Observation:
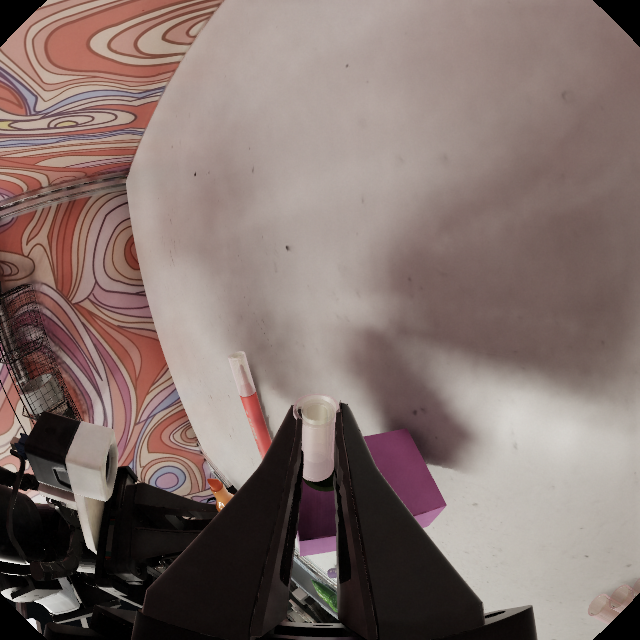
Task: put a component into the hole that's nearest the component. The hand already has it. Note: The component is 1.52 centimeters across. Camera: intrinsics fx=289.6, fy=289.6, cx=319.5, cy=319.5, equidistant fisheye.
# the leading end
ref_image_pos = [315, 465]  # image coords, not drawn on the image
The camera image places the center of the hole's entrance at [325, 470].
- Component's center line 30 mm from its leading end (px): [316, 421]
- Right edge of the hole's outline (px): [344, 472]
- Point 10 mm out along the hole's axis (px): [326, 458]
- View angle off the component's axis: 30°
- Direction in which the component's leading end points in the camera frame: [-0.02, 0.86, 0.52]
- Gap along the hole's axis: 0.0035 m
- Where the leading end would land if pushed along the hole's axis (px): [315, 470]
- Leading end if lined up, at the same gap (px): [325, 466]
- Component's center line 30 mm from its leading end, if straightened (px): [318, 419]
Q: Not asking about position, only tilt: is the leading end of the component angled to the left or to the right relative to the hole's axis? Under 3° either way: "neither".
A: neither
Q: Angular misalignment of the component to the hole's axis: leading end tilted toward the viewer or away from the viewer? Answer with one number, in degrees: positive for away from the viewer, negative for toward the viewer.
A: 2
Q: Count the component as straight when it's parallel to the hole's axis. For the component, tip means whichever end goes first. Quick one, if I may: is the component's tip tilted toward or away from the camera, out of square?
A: Away
